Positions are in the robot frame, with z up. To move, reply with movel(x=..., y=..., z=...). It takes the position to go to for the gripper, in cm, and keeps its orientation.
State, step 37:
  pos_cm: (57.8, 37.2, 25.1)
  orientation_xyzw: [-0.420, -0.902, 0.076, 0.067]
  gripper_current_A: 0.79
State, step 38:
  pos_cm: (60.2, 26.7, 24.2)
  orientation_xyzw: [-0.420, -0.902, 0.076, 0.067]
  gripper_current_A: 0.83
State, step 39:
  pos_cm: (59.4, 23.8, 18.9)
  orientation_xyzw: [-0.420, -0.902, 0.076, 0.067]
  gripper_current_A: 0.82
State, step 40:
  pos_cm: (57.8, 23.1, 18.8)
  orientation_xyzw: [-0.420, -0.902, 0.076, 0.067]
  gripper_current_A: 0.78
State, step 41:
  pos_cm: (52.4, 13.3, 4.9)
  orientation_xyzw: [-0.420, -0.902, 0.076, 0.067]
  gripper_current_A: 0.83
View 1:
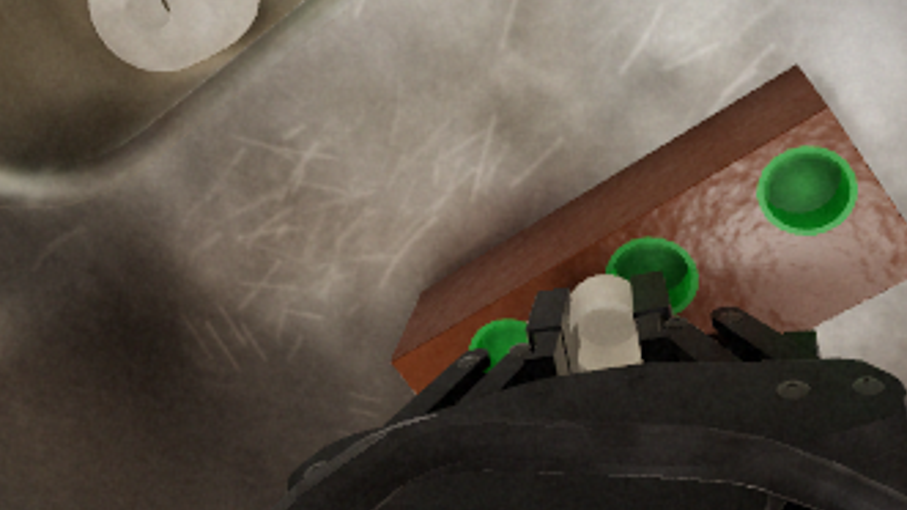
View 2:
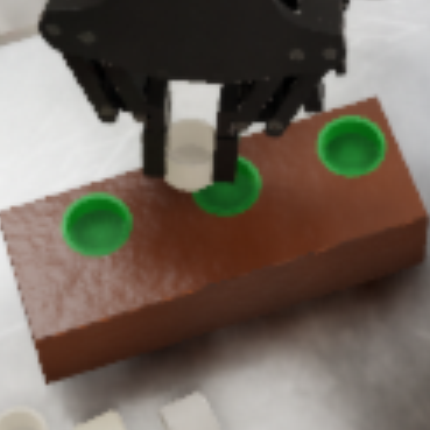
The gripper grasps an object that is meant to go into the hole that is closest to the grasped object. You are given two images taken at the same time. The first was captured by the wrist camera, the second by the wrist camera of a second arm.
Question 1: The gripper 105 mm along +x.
movel(x=62.9, y=13.3, z=4.9)

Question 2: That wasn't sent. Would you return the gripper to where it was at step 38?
movel(x=60.2, y=26.7, z=24.2)
